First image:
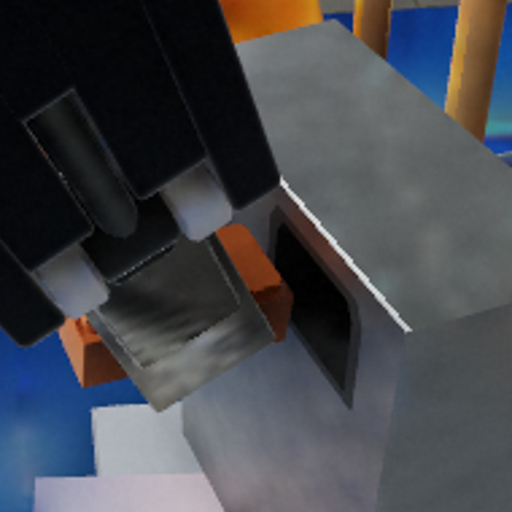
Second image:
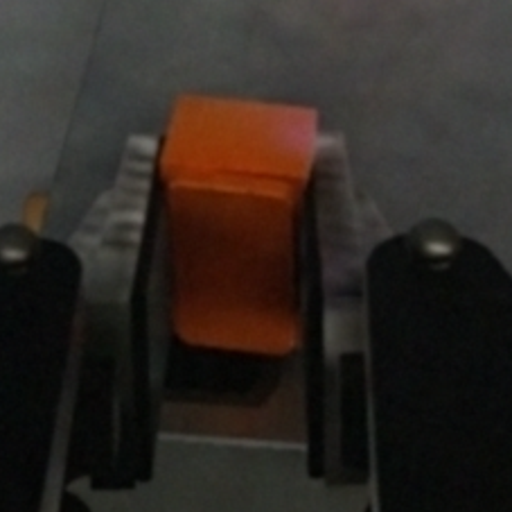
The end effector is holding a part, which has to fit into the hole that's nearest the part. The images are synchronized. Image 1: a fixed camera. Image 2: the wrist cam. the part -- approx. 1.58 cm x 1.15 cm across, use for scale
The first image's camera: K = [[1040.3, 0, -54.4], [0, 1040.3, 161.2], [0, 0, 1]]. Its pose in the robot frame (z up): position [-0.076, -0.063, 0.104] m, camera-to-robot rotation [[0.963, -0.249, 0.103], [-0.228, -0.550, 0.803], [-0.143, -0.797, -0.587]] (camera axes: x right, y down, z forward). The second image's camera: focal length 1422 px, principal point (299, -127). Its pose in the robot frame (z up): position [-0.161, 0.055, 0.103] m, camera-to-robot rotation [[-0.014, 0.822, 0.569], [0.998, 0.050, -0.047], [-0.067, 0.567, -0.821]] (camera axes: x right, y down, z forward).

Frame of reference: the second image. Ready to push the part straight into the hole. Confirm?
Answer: Not yet. Tilt the part's back end 4° to the far side, pivoting on its leading end. Turn it 3° counterclockwise, as seen from its back end. Move the part 0.0075 m left. Then slide it straight in.
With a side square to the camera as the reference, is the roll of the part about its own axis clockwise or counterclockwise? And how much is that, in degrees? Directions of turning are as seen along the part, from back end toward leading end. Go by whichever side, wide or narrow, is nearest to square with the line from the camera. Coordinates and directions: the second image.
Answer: 11° clockwise
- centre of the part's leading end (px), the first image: (266, 276)
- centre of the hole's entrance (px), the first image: (309, 301)
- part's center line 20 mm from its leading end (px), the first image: (141, 305)
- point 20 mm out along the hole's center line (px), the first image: (180, 338)
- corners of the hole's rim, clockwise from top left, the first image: (277, 214), (354, 309), (343, 392), (272, 294)
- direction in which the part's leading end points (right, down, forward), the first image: [0.97, -0.19, 0.14]
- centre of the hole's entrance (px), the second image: (182, 330)
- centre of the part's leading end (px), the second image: (243, 314)
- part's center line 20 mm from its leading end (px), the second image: (239, 210)
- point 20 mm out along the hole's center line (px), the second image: (176, 218)
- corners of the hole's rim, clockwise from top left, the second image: (110, 270), (272, 282), (259, 394), (85, 381)
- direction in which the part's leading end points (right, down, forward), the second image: [-0.01, 0.78, 0.62]
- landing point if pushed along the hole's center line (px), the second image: (243, 329)
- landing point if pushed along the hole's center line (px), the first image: (284, 271)
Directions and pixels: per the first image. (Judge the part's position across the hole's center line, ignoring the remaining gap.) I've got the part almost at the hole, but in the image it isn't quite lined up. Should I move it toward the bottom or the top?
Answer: bottom
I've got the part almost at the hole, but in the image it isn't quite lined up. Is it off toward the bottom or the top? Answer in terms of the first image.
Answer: top
